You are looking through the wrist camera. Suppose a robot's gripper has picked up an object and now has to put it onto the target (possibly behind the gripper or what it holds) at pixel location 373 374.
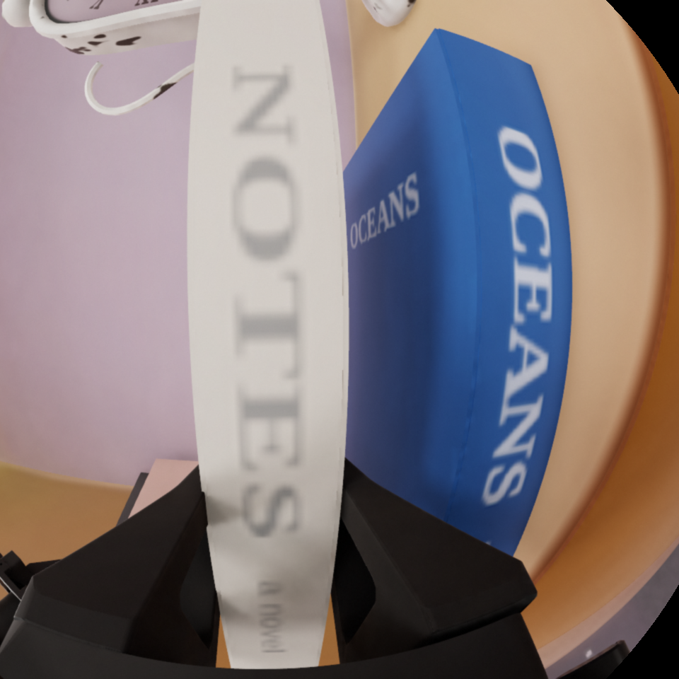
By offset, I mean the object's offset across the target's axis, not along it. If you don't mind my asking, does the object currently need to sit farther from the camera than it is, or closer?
farther

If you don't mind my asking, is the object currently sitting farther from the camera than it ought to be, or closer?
closer

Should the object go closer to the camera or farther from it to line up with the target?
Farther

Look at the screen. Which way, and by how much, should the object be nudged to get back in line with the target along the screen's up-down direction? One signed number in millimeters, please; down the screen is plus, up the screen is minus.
+3.0 mm

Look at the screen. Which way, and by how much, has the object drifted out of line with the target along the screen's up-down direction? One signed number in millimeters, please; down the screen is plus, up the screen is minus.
-3.0 mm
